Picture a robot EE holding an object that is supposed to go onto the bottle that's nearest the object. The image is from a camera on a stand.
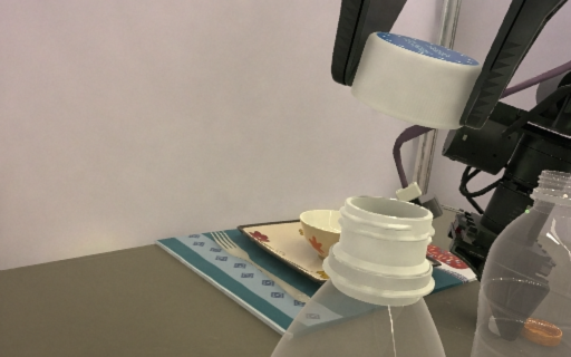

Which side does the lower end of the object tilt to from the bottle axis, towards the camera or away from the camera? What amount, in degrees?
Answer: away, 12 degrees
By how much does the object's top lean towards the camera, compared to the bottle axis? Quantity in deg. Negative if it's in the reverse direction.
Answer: 12
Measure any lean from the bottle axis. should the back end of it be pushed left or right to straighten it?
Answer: left
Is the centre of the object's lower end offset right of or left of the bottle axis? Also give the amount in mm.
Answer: right, 0.4 mm
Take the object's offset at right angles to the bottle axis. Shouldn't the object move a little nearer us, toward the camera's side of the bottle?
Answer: No
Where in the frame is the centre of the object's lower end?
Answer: (406,106)
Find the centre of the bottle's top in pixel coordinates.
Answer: (388,206)
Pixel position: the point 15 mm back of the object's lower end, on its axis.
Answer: (426,50)
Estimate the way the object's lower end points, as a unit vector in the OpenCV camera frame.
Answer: [-0.23, 0.87, 0.43]
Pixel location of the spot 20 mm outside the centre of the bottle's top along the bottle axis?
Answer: (399,136)
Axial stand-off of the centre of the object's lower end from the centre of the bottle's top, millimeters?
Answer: 28.7 mm
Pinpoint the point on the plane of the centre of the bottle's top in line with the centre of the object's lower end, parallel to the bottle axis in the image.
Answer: (389,210)
